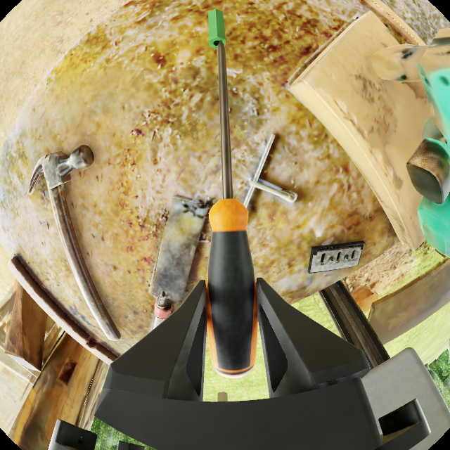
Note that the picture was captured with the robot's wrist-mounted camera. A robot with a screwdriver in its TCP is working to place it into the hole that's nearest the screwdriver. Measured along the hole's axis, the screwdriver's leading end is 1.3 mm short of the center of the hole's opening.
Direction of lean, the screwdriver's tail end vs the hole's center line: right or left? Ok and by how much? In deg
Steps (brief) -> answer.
Leading end at (220, 40)
50 mm back along its center line: (223, 86)
If it were straight, that would be at (224, 87)
The difference has a component of 1.2 px left
At about 1.55 px/mm, that's 1.2 / 1.55 = 0.8 mm
Its tail end leans asin(0.8 / 50) = 1° that way, so its leading end points right
Answer: left, 1°
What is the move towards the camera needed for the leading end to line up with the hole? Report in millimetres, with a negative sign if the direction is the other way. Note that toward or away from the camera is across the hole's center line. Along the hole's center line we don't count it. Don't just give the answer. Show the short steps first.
Leading end at (220, 40), hole at (217, 43)
Gap along the axis ≈ 1.3 mm
Pushed straight in, it lands at (220, 39)
Its miss has a component of 3.5 px closer to the camera
Scale that way ≈ 0.87 px/mm
Offset = 3.5 / 0.87 = 4.0 mm
Answer: -4.0
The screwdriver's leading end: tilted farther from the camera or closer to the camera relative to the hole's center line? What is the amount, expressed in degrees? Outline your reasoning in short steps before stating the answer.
If it were straight, the screwdriver would be seen about 40° from end-on
It's seen about 40° from end-on
Its tail end leans 40 - 40 = 0°
Answer: 0°
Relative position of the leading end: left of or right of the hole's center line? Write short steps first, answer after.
Leading end at (220, 40), hole at (217, 43)
Gap along the axis ≈ 1.3 mm
Pushed straight in, it lands at (220, 39)
Its miss has a component of 3.7 px right
Scale that way ≈ 1.31 px/mm
Offset = 3.7 / 1.31 = 2.8 mm
Answer: right
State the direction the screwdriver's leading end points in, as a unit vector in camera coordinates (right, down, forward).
[-0.04, -1.00, -0.01]
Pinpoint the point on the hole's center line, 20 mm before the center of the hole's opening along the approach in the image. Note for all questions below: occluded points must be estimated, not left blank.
(218, 59)
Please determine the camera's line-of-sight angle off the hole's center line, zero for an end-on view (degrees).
41°
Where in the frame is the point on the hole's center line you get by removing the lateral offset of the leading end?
(217, 44)
